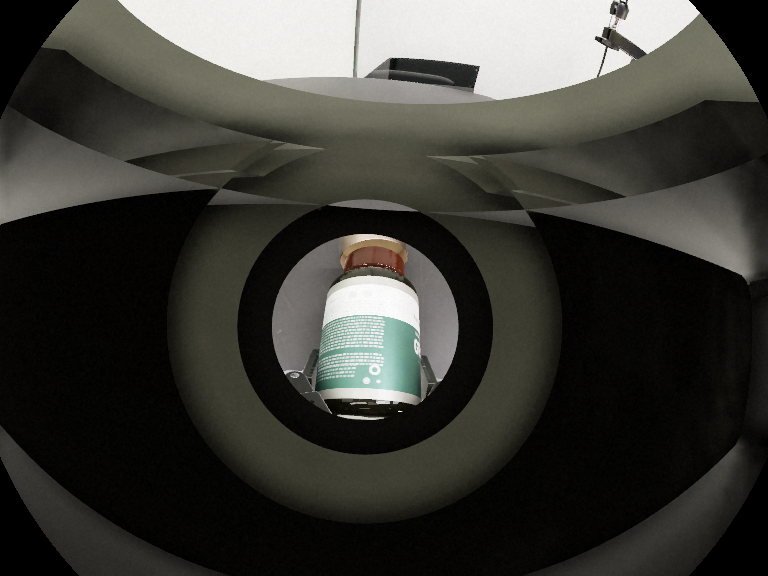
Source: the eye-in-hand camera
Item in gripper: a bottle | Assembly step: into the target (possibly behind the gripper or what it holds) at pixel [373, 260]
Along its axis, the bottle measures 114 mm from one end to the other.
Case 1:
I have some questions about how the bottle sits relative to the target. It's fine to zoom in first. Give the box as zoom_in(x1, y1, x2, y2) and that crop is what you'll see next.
zoom_in(210, 130, 530, 450)
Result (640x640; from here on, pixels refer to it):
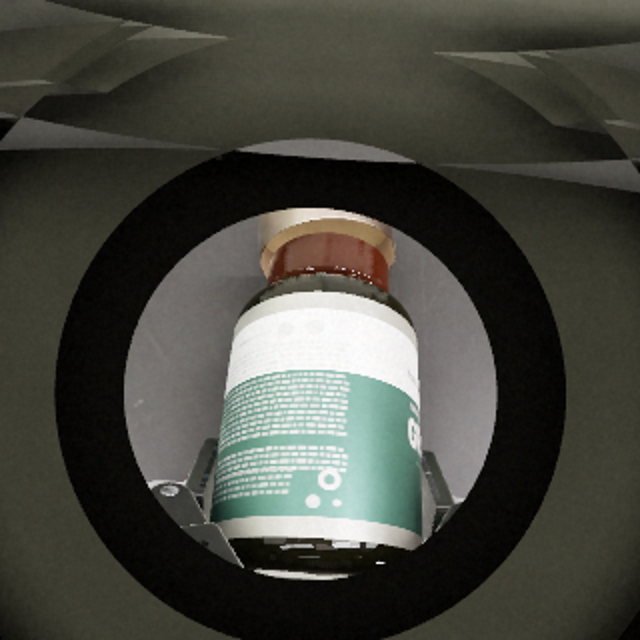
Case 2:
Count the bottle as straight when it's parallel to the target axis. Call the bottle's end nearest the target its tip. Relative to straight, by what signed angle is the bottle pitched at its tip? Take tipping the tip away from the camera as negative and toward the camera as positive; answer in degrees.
-5°
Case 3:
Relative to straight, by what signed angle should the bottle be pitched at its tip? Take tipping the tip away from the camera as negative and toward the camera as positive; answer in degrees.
+5°
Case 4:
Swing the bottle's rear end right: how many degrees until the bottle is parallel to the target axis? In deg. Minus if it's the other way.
6
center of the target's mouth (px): (327, 260)
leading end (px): (329, 272)
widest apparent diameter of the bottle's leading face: 119 px
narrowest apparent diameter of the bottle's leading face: 74 px
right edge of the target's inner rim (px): (394, 255)
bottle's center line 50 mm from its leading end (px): (322, 391)
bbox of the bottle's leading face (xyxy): [269, 232, 388, 306]
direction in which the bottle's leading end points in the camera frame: [0.03, -0.83, 0.56]
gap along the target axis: 5.8 mm
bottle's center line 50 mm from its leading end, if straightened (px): (339, 395)
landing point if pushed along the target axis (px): (328, 260)
